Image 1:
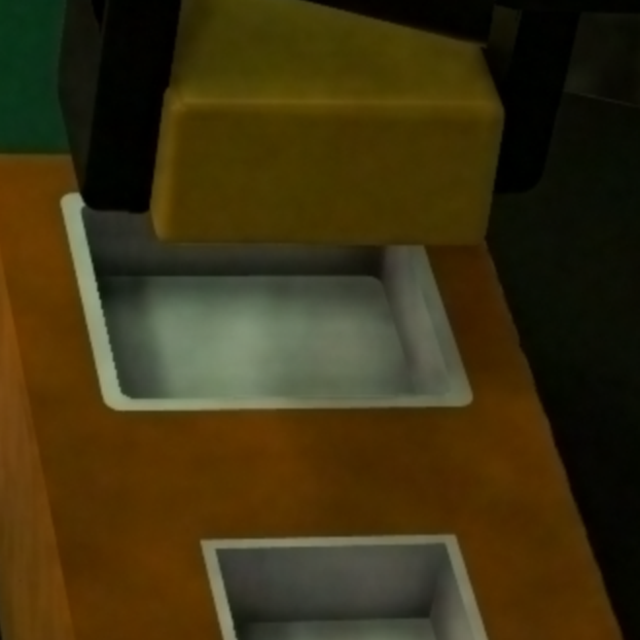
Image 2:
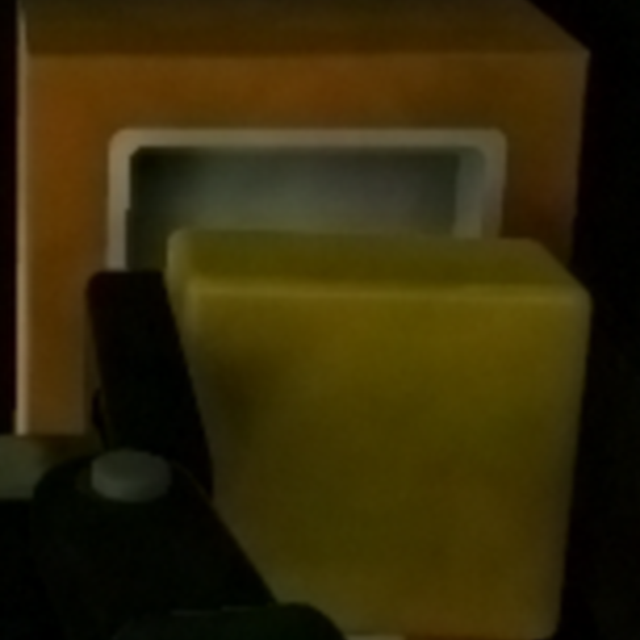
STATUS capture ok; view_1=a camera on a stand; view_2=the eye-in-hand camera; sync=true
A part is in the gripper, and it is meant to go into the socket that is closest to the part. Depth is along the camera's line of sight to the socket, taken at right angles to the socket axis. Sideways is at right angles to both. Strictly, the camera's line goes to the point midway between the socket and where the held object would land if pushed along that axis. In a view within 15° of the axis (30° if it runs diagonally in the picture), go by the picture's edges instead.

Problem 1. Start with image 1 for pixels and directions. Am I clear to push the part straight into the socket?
No. Tilt the part's tail end 4° towards the camera, pivoting on its leading end. Move the part 0.0013 m left and 0.0013 m away from the camera. Then guide it straight in.
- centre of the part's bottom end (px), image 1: (298, 166)
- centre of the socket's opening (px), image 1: (263, 297)
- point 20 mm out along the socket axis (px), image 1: (290, 137)
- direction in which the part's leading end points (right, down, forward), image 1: [-0.14, 0.83, 0.53]
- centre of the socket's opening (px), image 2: (299, 302)
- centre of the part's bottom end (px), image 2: (342, 395)
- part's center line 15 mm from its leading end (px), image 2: (374, 461)
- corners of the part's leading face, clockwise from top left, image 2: (167, 222), (543, 235), (510, 561), (149, 548)
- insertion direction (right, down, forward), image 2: [0.01, -0.29, 0.96]
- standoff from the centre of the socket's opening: 0.0177 m
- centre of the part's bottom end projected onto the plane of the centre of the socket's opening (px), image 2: (308, 318)
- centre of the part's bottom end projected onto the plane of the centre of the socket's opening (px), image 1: (274, 307)
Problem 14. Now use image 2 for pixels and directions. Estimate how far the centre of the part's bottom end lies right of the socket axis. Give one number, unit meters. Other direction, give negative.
0.0001
